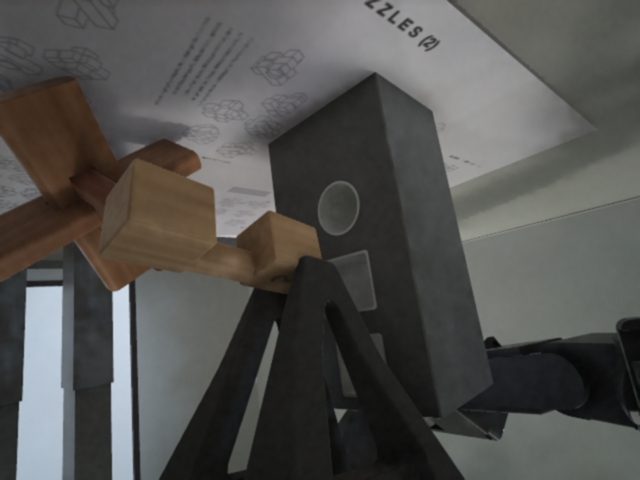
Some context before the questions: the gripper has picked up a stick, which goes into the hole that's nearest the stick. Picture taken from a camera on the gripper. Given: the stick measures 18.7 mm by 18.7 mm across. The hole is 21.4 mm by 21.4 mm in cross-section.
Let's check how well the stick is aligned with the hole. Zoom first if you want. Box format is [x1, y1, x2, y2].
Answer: [50, 40, 440, 430]
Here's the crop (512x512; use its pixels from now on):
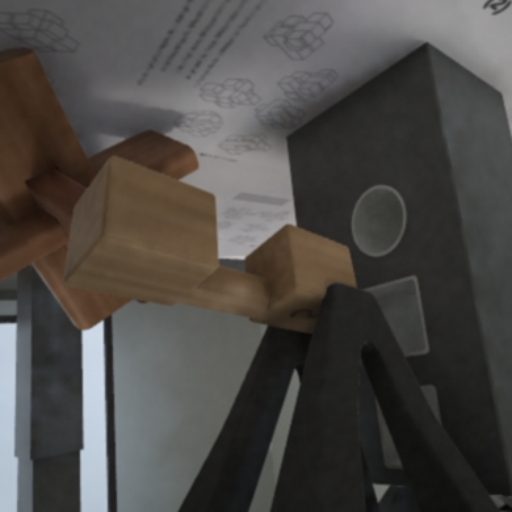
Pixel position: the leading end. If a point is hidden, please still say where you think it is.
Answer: [332, 290]
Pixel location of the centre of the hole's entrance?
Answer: [392, 319]
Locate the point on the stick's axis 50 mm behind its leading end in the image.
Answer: [151, 238]
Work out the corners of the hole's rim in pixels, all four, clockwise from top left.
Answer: [363, 292], [414, 278], [426, 350], [372, 357]
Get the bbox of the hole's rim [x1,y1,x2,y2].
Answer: [363, 278, 426, 357]
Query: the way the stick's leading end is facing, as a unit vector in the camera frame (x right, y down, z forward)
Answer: [0.69, 0.25, 0.68]
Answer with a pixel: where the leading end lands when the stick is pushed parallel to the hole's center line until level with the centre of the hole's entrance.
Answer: [394, 292]
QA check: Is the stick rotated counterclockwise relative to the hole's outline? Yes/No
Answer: Yes
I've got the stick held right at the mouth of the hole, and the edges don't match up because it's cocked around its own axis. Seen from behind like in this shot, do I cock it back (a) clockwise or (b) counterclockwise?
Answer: a
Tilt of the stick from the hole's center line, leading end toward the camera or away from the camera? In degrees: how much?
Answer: Toward, 0.8 degrees
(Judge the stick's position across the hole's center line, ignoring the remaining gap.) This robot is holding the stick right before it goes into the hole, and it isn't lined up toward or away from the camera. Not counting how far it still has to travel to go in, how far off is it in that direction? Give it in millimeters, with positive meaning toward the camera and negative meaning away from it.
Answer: +1 mm
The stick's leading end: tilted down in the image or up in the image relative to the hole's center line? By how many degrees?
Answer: Down, 11.2 degrees
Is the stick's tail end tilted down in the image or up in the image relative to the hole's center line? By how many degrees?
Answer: Up, 11.2 degrees
